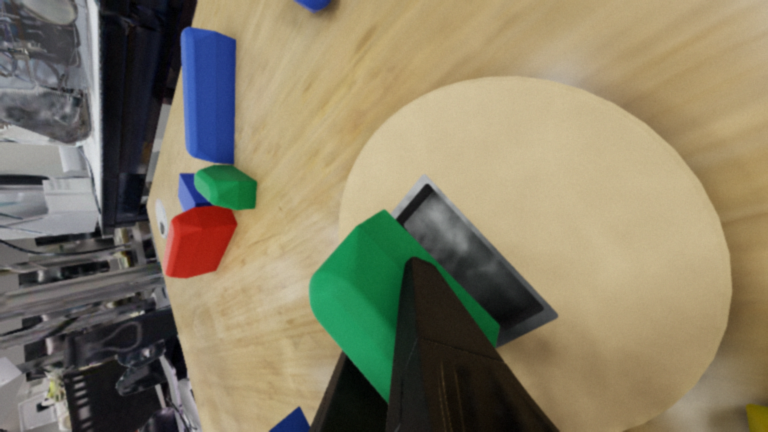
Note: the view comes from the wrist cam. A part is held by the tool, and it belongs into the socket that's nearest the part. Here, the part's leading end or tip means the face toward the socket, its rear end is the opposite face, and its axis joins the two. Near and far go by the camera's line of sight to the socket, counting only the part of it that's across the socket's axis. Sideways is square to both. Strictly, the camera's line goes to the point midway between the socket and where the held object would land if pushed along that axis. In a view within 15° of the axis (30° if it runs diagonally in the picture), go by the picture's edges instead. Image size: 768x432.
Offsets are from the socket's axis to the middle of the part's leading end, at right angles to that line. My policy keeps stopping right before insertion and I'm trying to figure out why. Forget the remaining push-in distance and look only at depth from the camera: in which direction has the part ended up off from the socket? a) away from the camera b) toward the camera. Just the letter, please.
a
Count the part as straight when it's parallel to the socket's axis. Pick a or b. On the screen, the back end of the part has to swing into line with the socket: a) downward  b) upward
b
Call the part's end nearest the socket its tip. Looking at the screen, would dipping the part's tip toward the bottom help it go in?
Yes
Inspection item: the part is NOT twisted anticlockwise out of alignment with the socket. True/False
True
